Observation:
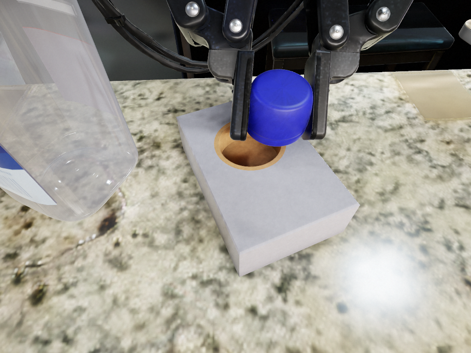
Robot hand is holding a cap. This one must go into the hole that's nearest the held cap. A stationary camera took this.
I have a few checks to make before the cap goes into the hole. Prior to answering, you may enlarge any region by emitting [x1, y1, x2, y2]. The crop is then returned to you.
[180, 30, 350, 200]
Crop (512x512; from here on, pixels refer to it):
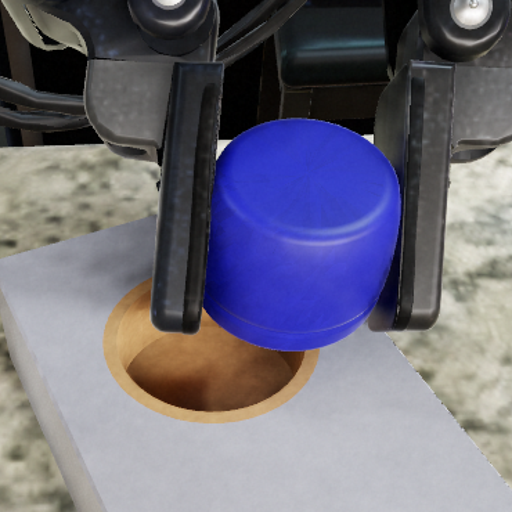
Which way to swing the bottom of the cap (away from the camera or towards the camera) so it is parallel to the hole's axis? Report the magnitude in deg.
6 degrees towards
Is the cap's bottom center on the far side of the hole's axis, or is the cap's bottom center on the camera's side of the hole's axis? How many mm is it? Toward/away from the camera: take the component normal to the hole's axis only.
4 mm to the far side
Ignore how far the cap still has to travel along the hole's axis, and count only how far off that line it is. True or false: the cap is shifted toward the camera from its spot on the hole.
False
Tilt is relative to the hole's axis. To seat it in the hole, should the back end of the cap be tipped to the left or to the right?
left
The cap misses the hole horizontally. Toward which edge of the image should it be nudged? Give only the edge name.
left
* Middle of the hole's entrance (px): (211, 338)
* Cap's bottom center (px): (283, 284)
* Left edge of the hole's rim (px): (117, 331)
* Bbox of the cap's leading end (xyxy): [193, 219, 374, 356]
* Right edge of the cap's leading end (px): (374, 293)
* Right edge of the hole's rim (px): (306, 345)
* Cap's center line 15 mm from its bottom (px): (296, 217)
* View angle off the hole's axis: 44 degrees
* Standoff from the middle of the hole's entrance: 10 mm
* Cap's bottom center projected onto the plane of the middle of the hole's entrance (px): (278, 328)
